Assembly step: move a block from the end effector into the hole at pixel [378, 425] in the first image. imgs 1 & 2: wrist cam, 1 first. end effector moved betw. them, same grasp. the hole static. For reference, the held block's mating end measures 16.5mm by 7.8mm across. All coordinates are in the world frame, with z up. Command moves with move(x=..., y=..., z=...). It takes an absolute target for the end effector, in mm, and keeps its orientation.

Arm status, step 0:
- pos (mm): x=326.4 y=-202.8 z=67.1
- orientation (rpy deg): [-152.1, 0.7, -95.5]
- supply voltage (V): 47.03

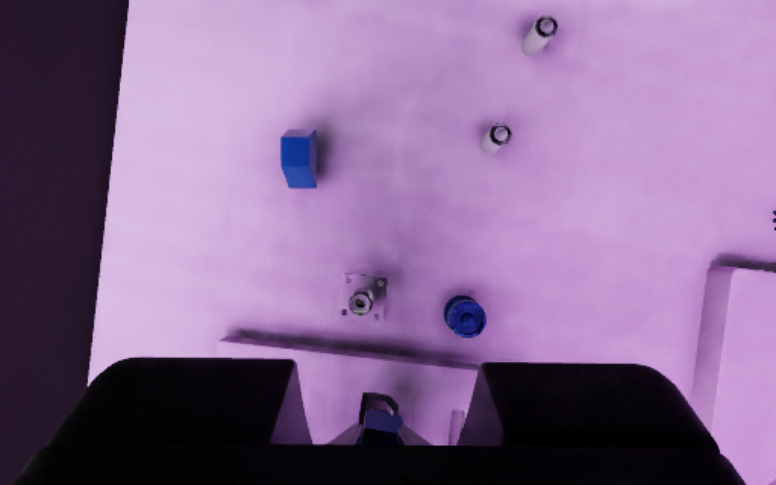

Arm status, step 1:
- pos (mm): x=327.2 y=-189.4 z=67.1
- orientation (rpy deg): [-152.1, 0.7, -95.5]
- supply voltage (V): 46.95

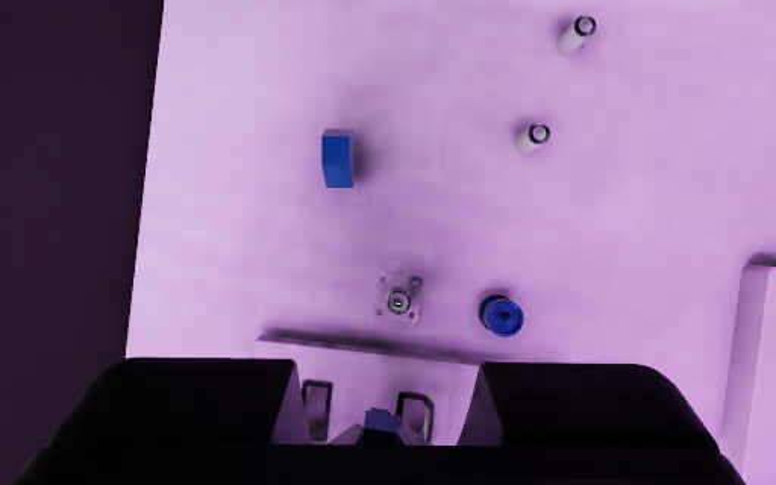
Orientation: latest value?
[-152.1, 0.7, -95.5]

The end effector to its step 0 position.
move(x=326.4, y=-202.8, z=67.1)
